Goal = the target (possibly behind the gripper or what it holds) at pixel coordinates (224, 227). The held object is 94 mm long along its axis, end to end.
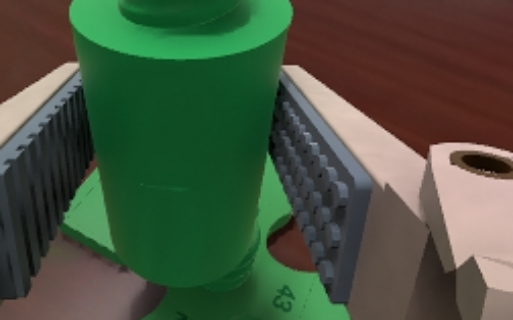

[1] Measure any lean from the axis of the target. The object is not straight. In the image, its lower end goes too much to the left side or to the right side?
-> right

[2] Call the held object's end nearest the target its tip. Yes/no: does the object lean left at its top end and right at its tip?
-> yes

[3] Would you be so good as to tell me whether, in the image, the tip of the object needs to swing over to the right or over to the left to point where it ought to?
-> It needs to swing 2° over to the left.

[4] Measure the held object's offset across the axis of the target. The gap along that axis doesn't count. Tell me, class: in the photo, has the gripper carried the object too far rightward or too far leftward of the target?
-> It has carried it too far leftward.

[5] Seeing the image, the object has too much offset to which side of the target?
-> The left

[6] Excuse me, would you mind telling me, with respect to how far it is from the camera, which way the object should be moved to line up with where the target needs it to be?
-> Farther from the camera

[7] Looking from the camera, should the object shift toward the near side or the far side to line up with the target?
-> Far side

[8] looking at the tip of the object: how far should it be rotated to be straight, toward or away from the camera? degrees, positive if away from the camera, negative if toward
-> +8°
